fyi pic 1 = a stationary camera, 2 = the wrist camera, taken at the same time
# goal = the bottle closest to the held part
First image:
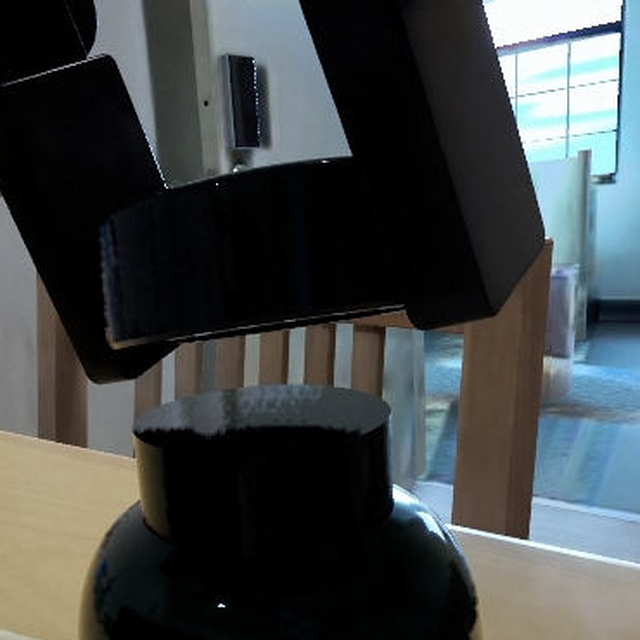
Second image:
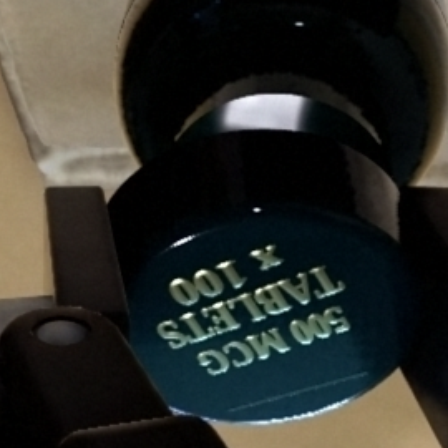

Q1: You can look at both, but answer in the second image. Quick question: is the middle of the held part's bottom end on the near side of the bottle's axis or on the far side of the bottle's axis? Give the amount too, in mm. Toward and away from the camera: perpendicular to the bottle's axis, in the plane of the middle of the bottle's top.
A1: far side, 1.0 mm
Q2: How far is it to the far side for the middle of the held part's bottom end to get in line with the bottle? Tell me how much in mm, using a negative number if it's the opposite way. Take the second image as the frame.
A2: -1.0
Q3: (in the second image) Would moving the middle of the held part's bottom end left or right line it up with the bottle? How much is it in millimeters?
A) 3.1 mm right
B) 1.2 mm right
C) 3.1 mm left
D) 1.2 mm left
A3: A
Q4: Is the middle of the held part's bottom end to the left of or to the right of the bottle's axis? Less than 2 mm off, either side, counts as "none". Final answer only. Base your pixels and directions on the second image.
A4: left
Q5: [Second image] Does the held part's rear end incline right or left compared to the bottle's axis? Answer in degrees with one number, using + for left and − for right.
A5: -8.2
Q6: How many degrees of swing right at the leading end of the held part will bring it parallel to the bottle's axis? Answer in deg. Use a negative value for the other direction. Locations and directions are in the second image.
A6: +8.2
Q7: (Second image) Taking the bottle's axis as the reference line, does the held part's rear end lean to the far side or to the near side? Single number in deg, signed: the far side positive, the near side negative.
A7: +7.3
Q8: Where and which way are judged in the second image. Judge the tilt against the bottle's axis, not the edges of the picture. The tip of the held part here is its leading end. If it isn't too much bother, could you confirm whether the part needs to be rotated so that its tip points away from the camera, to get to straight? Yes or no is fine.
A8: Yes
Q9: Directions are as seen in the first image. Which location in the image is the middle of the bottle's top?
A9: [258, 414]
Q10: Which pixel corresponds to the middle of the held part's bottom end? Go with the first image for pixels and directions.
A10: [280, 327]
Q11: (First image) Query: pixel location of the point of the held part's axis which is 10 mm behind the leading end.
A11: [268, 239]
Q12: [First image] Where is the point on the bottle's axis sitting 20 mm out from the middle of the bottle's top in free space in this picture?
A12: [245, 243]
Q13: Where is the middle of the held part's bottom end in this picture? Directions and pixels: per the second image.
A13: [249, 244]
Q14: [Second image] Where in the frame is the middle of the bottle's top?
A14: [276, 191]
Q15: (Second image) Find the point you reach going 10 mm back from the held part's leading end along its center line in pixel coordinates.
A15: [257, 303]
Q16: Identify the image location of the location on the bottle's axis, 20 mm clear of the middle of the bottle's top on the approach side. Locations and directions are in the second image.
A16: [273, 288]
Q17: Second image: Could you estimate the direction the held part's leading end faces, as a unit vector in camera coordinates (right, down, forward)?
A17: [0.01, -0.65, 0.76]
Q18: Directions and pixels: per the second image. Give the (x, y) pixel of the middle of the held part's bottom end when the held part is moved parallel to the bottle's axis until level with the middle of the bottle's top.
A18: [252, 196]
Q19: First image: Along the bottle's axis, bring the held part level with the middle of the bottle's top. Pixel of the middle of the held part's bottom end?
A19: [286, 413]
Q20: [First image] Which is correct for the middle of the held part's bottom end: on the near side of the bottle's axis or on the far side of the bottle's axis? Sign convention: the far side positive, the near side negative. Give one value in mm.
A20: -0.7
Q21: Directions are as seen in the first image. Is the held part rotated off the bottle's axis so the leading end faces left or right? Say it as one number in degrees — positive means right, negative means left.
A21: +3.6
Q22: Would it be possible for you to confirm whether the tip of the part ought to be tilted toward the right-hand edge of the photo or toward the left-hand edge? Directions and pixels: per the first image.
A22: It ought to be tilted toward the left-hand edge.
